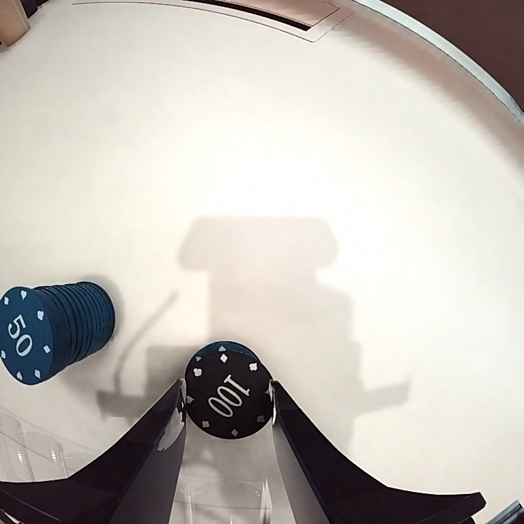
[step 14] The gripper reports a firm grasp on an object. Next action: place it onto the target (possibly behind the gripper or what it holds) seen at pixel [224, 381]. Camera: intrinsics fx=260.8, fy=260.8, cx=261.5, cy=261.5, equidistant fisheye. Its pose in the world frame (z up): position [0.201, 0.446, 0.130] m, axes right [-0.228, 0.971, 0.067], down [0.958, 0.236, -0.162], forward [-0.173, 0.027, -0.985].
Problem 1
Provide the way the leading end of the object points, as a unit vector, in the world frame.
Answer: [0.13, 0.03, -0.99]

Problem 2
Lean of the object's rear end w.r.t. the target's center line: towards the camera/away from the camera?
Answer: towards

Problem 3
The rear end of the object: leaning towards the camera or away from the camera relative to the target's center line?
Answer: towards

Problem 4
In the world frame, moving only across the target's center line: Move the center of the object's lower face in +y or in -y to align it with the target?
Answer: -y

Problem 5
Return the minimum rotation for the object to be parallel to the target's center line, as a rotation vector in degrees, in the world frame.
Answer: [-2, 7, 0]
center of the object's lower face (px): (229, 395)
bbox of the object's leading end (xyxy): [184, 350, 275, 436]
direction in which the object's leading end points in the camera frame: [-0.06, 0.29, 0.95]
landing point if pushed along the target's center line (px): (231, 383)
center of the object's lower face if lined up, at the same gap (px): (221, 393)
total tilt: 8 degrees
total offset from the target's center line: 3 mm
